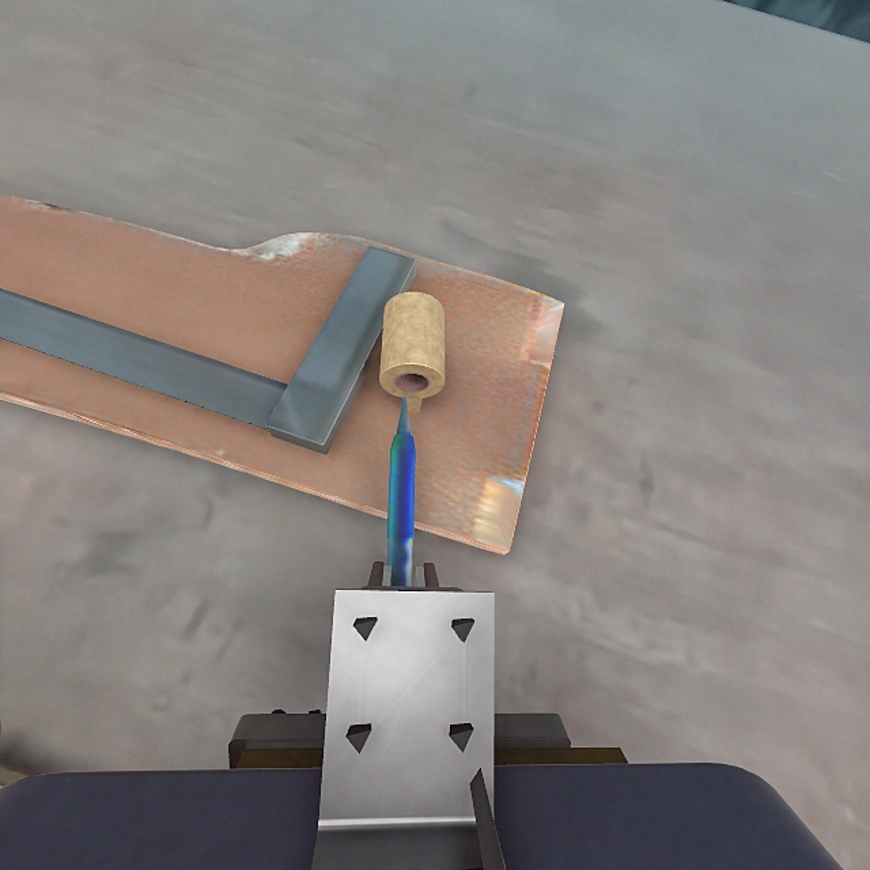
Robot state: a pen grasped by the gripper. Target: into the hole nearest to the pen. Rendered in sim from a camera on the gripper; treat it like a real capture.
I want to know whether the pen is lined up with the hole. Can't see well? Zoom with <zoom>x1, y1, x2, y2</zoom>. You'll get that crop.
<zoom>330, 340, 470, 480</zoom>
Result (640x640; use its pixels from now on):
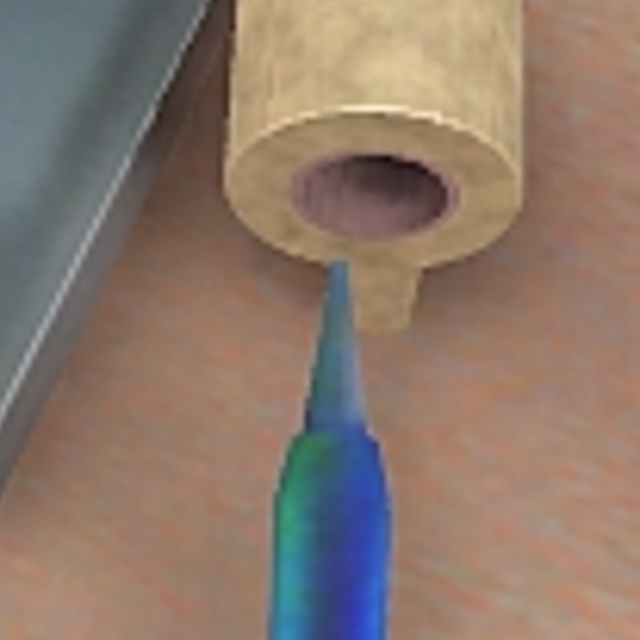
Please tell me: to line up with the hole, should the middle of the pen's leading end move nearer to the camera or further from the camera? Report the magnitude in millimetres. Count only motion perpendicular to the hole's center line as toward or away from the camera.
3 mm further
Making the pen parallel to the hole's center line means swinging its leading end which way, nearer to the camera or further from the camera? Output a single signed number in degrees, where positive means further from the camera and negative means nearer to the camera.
12.3
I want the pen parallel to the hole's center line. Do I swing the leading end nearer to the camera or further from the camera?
Further
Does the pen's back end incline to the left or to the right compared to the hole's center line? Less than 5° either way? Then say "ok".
ok
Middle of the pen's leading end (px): [339, 262]
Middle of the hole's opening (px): [374, 196]
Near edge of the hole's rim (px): [376, 154]
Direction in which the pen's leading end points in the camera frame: [0.01, -0.97, 0.23]
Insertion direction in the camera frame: [0.00, -0.90, 0.43]
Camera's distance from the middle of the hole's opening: 20.8 cm
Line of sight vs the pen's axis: 71.9°
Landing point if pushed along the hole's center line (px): [342, 178]
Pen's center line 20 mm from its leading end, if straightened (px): [332, 443]
